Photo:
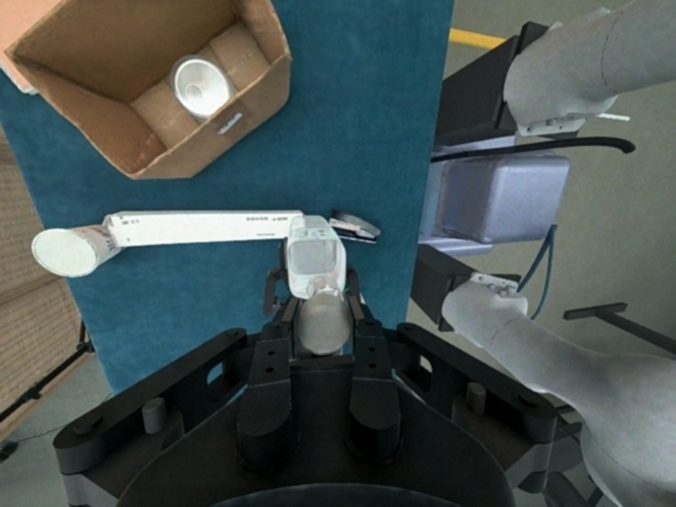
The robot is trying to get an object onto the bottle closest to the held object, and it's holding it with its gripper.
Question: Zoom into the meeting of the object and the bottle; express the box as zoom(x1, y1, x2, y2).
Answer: zoom(270, 260, 370, 360)
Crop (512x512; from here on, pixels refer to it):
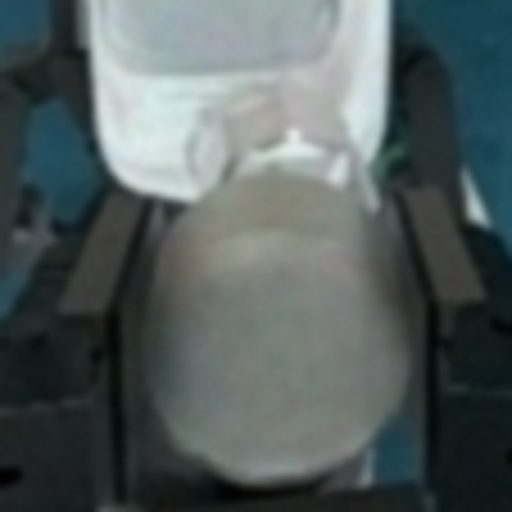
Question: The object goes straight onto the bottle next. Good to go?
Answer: No. Tilt the object's back end 5 degrees to the right and 12 degrees away from the viewer, pivoting on its leading end. Shift the object 4.5 mm to the right and 1.2 mm away from the viewer. Then slide it straight on.
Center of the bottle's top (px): (292, 211)
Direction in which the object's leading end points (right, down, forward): [-0.06, -0.16, 0.99]
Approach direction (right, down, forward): [-0.18, -0.33, 0.93]
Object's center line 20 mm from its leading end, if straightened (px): (298, 388)
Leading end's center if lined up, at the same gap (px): (311, 285)
